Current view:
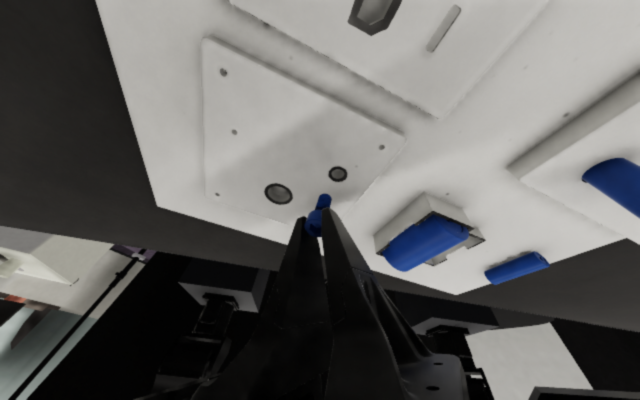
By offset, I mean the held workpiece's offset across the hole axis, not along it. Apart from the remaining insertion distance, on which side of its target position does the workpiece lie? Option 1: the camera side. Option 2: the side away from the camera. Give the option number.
2
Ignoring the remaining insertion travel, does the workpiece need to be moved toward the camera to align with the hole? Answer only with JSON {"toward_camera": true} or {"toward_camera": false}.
{"toward_camera": true}
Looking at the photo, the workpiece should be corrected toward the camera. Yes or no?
Yes
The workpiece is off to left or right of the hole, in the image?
Left
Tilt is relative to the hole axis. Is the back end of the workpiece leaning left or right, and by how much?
Left, 6°
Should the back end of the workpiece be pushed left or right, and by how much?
Right, 6°
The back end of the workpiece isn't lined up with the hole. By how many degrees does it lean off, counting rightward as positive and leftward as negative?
-6°
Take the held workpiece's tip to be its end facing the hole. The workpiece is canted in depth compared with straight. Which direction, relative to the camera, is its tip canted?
Away from the camera
